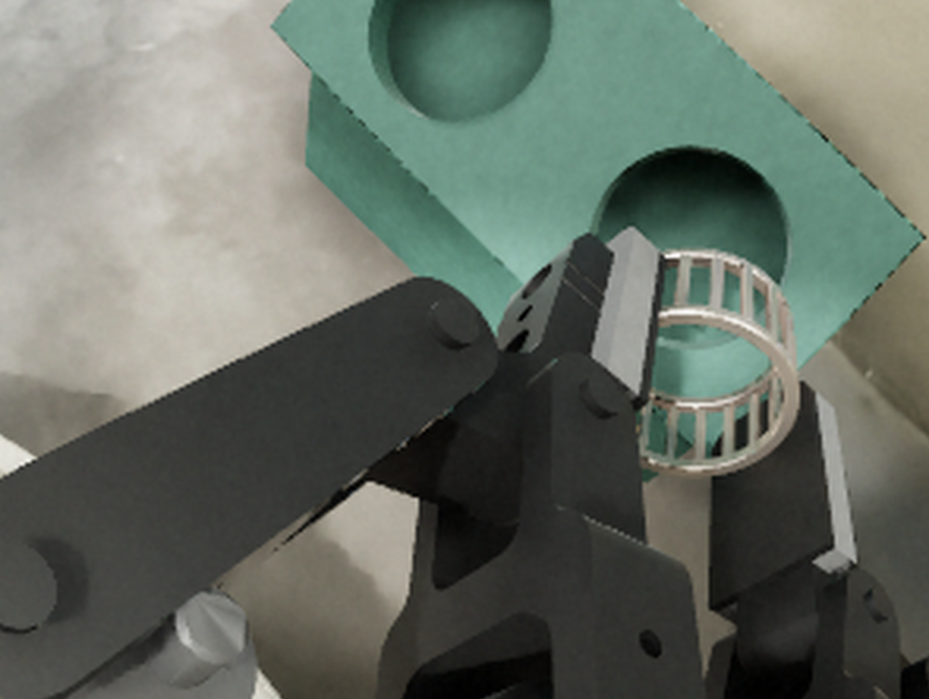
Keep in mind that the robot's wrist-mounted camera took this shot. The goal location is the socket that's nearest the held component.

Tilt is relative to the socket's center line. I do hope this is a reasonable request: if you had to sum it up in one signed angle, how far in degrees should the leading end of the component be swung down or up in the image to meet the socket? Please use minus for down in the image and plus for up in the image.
-29°
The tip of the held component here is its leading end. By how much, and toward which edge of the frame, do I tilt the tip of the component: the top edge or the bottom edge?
29° toward the bottom edge
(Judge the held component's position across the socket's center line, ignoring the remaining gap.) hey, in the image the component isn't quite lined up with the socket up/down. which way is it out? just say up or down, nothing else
down
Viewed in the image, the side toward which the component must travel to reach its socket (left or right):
Left
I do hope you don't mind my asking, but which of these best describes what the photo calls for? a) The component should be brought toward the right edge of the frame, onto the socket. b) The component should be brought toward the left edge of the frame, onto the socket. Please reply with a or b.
b
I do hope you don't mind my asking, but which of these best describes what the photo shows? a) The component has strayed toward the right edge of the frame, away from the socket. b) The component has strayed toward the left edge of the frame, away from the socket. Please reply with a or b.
a
